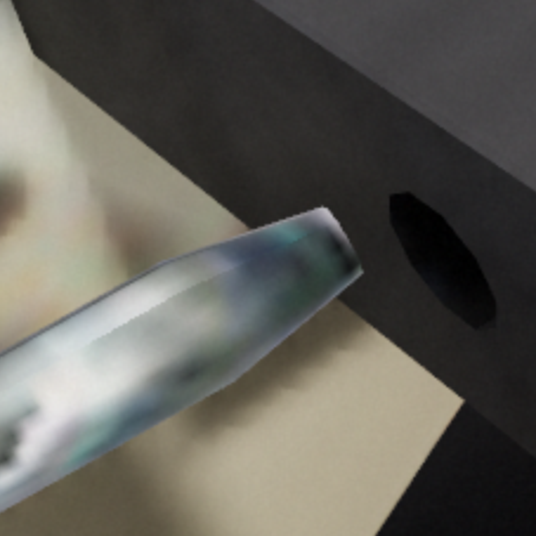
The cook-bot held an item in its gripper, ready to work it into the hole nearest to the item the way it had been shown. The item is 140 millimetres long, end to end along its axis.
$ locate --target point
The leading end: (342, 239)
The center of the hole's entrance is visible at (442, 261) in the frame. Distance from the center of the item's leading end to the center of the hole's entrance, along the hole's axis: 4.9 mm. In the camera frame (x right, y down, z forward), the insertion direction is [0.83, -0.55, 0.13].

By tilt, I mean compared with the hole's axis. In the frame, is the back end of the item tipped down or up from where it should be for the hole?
up

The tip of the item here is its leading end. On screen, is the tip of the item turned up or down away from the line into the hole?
down

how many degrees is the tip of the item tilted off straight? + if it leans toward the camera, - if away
+10°

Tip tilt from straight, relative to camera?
10° toward the camera.

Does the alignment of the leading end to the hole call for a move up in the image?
no

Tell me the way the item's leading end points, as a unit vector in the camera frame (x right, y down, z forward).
[0.87, -0.49, -0.05]

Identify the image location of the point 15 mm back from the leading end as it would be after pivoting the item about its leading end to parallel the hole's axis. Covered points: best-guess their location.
(155, 366)

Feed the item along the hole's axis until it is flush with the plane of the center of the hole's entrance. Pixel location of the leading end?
(402, 199)
